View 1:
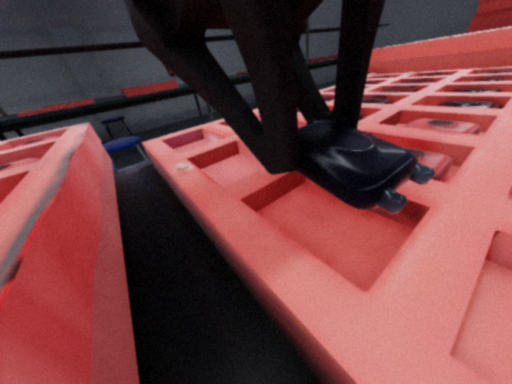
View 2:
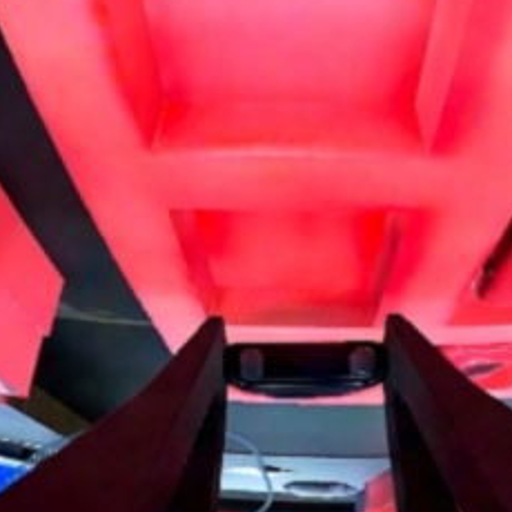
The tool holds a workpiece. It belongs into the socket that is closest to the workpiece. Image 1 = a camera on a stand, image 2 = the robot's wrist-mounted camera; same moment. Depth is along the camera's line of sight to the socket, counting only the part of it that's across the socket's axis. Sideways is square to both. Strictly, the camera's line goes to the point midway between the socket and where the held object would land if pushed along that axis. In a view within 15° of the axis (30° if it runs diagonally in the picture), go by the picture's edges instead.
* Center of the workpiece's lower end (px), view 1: (337, 164)
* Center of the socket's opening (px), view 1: (323, 203)
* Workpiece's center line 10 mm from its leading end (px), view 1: (347, 140)
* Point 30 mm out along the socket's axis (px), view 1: (328, 135)
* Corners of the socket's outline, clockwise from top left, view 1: (238, 200), (304, 164), (432, 207), (365, 295)
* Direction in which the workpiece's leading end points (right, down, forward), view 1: [-0.03, 0.73, 0.68]
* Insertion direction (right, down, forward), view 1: [0.13, 0.82, 0.55]
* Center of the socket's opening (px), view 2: (289, 279)
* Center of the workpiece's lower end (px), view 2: (304, 352)
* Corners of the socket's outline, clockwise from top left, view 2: (164, 206), (411, 210), (373, 327), (208, 323)
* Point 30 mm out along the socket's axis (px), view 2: (284, 401)
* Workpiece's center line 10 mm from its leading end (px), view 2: (304, 395)
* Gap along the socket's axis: 0.018 m
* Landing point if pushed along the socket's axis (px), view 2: (305, 284)
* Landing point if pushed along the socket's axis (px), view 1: (333, 201)
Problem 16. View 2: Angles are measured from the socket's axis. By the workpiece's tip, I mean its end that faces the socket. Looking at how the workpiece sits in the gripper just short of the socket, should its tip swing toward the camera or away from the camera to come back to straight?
Its tip should swing 13° away from the camera.
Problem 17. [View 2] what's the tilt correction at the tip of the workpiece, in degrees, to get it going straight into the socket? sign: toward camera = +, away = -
-13°
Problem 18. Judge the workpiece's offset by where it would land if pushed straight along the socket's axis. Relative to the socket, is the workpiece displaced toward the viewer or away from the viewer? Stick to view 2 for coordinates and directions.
Away from the viewer
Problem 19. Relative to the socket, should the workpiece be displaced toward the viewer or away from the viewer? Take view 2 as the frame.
Toward the viewer
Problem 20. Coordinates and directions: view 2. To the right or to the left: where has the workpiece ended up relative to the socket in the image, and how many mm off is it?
To the right, 4 mm
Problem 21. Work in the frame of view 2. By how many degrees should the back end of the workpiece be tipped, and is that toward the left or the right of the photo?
2°, toward the left.
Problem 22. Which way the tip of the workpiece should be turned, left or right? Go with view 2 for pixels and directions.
It should be turned to the right.
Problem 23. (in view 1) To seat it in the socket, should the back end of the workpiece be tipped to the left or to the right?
left
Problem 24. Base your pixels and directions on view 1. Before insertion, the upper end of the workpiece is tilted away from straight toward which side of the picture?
Right
